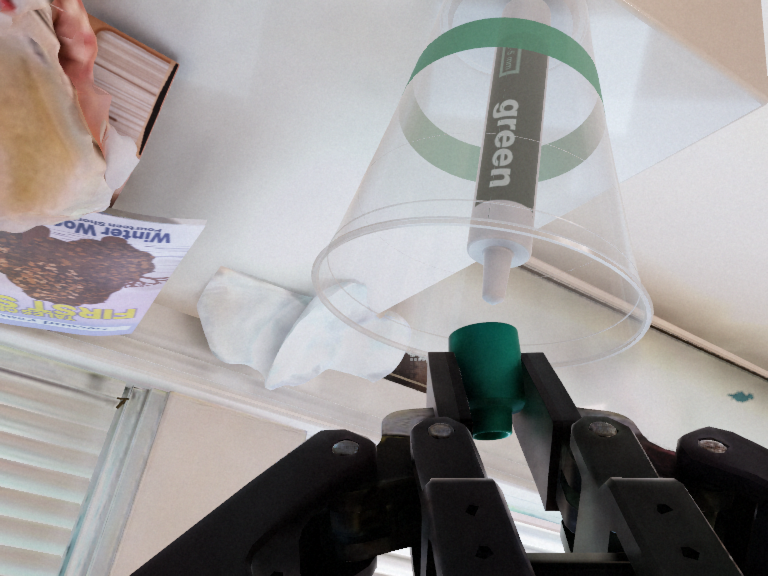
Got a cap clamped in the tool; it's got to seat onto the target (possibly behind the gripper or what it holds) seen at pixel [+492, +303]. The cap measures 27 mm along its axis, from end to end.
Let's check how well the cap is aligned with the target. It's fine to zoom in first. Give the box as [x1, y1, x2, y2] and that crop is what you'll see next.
[420, 280, 610, 470]
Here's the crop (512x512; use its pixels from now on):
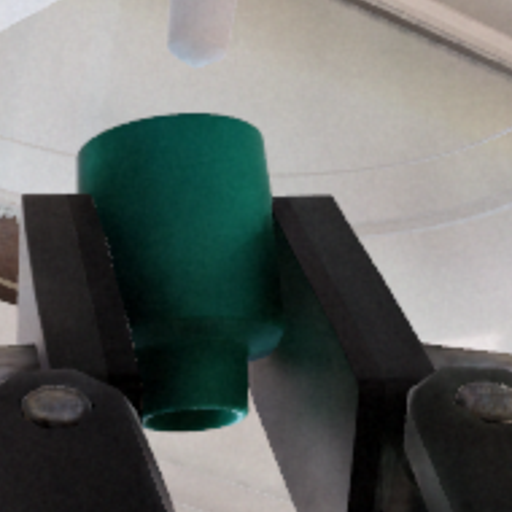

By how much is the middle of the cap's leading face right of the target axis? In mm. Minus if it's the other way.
-1.6

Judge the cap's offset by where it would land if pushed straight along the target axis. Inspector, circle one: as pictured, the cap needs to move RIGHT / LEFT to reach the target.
Right

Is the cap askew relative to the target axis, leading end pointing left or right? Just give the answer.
Left

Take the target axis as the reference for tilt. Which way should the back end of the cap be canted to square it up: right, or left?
It should be canted left.

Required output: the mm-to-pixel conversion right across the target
10.1

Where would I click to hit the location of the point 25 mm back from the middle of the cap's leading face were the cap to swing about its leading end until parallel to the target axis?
(136, 394)

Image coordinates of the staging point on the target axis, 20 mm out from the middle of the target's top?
(172, 252)

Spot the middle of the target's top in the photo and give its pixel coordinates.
(195, 63)

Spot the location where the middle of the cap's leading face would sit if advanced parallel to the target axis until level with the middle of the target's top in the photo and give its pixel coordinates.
(178, 62)

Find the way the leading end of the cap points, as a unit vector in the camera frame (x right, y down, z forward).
[-0.01, -0.89, 0.45]

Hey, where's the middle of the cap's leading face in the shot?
(168, 144)

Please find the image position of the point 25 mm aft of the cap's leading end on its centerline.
(188, 396)

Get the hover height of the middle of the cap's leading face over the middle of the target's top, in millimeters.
9.0 mm

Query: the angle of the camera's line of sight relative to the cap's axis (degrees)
67°

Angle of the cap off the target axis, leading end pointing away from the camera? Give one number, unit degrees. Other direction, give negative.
1

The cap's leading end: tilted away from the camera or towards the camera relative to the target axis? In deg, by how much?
Away, 1°
